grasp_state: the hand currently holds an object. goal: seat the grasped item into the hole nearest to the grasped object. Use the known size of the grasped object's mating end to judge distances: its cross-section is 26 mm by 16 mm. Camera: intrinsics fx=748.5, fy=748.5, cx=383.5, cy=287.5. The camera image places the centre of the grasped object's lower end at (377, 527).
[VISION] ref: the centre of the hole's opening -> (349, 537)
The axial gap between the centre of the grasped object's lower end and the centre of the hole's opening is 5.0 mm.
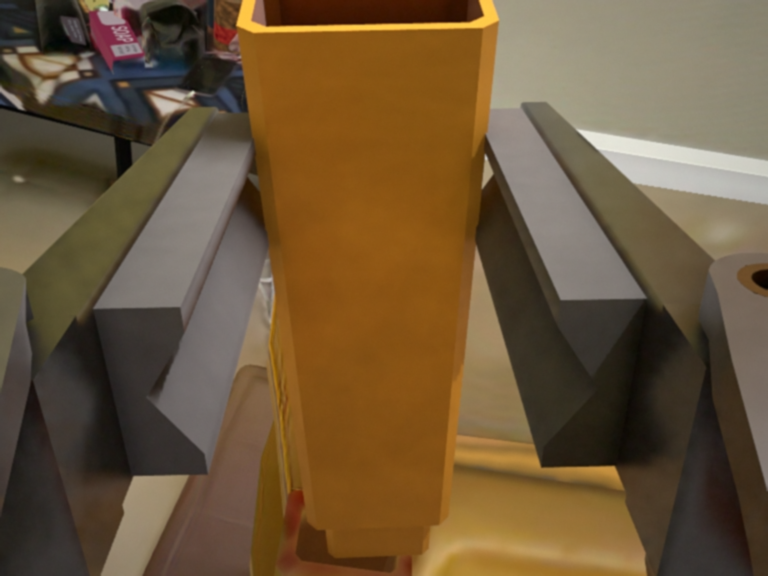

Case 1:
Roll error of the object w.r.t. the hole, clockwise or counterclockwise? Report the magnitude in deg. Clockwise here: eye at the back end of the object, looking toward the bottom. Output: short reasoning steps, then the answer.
Across its bottom, its midline runs from (328, 529) to (426, 526)
Matched to the hole, that would run from (328, 525) to (426, 530)
So it's rolled about 6° counterclockwise
Answer: counterclockwise, 6°

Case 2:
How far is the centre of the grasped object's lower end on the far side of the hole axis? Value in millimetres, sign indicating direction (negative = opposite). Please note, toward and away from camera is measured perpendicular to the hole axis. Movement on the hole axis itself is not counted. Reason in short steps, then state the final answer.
Bottom at (377, 527), hole at (349, 537)
Gap along the axis ≈ 5.0 mm
Pushed straight in, it lands at (374, 537)
Its miss has a component of 7.2 px to the far side
Scale that way ≈ 3.39 px/mm
Offset = 7.2 / 3.39 = 2.1 mm
Answer: +2.1

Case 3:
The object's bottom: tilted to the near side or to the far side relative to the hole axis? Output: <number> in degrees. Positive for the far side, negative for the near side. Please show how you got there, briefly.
Bottom at (377, 527)
50 mm back along its center line: (375, 410)
If it were straight, that would be at (413, 410)
The difference has a component of 8.9 px to the near side
At about 3.54 px/mm, that's 8.9 / 3.54 = 2.5 mm
Its back end leans asin(2.5 / 50) = 3° that way, so its bottom points to the far side
Answer: +3

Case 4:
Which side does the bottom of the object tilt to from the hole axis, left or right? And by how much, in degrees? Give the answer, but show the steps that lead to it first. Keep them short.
Bottom at (377, 527)
50 mm back along its center line: (375, 410)
If it were straight, that would be at (413, 410)
The difference has a component of 36.9 px left
At about 4.56 px/mm, that's 36.9 / 4.56 = 8.1 mm
Its back end leans asin(8.1 / 50) = 9° that way, so its bottom points right
Answer: right, 9°

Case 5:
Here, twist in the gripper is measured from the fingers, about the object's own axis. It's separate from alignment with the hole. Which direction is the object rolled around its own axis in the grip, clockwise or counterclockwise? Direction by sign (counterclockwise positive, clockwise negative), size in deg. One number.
+1

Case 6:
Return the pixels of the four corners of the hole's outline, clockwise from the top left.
(303, 501), (400, 515), (397, 574), (293, 560)

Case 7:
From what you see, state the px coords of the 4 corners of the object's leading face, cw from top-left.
(328, 502), (424, 499), (429, 554), (328, 558)

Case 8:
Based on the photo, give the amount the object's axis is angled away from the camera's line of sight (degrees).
29°

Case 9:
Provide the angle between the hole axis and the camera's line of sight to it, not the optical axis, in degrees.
30°

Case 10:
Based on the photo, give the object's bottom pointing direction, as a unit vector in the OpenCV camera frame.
[0.00, 0.73, 0.68]
